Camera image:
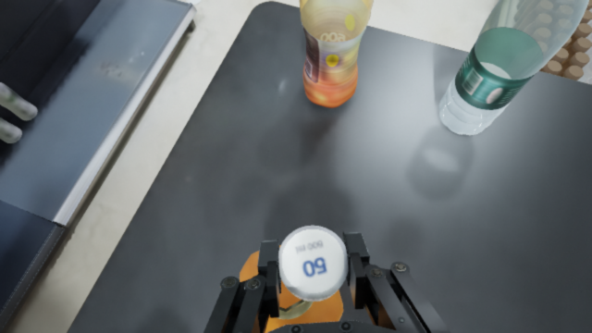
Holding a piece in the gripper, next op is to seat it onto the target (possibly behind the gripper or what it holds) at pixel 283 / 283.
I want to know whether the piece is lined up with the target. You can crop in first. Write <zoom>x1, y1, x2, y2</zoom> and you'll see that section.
<zoom>210, 123, 420, 333</zoom>
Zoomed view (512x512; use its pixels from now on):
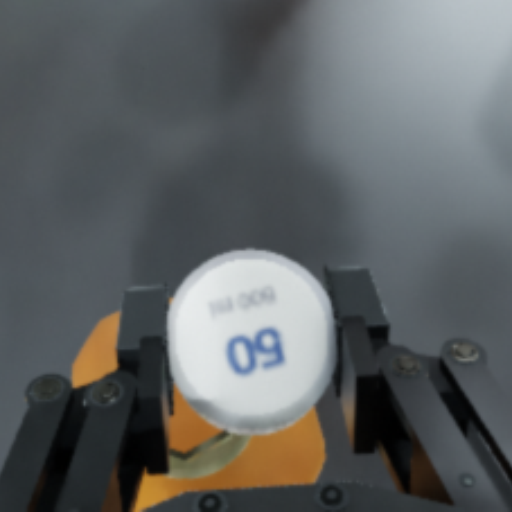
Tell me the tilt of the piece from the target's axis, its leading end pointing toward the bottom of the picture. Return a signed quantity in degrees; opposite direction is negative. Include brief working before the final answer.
Leading end at [250, 350]
20 mm back along its center line: [251, 334]
If it were straight, that would be at [250, 335]
The difference has a component of 0.9 px toward the top of the picture
At about 5.65 px/mm, that's 0.9 / 5.65 = 0.2 mm
Its upper end leans asin(0.2 / 20) = 1° that way, so its leading end points toward the bottom of the picture
=> 1
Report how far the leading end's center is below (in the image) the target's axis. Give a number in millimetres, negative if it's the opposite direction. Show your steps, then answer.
Leading end at [250, 350], target at [179, 392]
Gap along the axis ≈ 9.4 mm
Pushed straight on, it lands at [250, 356]
Its miss has a component of 35.7 px toward the top of the picture
Scale that way ≈ 4.94 px/mm
Offset = 35.7 / 4.94 = 7.2 mm
=> -7.2
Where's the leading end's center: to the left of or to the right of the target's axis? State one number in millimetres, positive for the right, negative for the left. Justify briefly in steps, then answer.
Leading end at [250, 350], target at [179, 392]
Gap along the axis ≈ 9.4 mm
Pushed straight on, it lands at [250, 356]
Its miss has a component of 71.0 px to the right
Scale that way ≈ 4.75 px/mm
Offset = 71.0 / 4.75 = 14.9 mm
=> 14.9
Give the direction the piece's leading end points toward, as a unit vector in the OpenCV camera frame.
[0.04, 0.39, 0.92]
